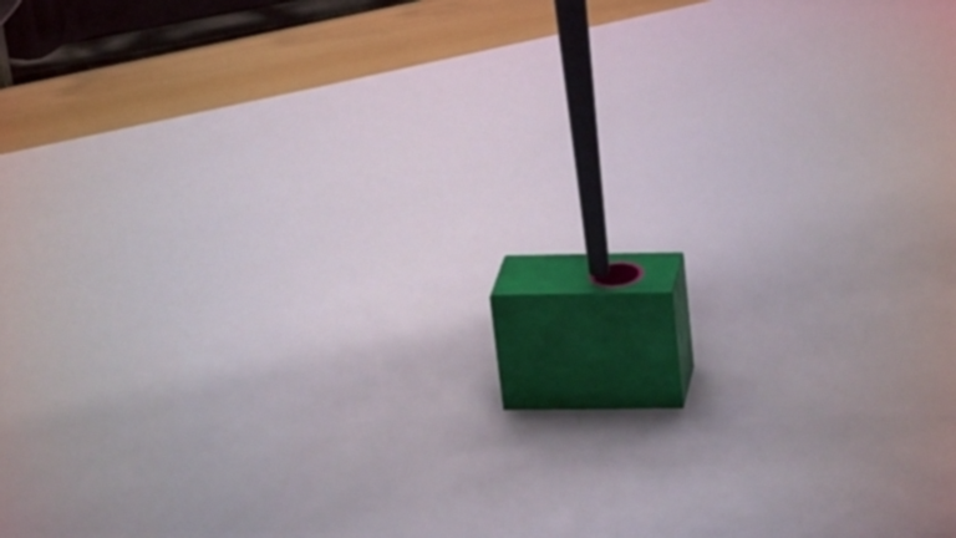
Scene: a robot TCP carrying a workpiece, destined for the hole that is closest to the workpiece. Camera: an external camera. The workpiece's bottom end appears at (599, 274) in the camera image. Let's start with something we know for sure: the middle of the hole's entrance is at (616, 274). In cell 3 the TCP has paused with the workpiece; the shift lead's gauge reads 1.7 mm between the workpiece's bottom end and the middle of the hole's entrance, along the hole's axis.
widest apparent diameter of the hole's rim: 45 px
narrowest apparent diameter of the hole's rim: 21 px
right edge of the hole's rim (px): (639, 272)
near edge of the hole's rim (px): (617, 284)
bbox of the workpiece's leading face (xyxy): [588, 269, 610, 279]
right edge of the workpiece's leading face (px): (610, 273)
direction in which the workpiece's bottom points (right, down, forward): [0.11, 0.88, 0.46]
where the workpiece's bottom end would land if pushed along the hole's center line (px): (600, 280)
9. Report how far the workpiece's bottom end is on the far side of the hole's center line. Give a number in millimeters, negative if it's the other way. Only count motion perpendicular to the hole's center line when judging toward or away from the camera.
-2.4
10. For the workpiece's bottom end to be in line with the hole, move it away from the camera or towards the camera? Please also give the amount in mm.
away, 2.4 mm
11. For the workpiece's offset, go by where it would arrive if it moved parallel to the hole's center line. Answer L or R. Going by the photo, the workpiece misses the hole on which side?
L
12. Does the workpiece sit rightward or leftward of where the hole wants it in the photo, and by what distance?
Leftward, 4.2 mm
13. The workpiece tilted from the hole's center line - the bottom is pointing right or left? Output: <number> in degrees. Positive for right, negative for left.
0
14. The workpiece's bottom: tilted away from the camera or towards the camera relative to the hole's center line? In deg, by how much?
away, 1°
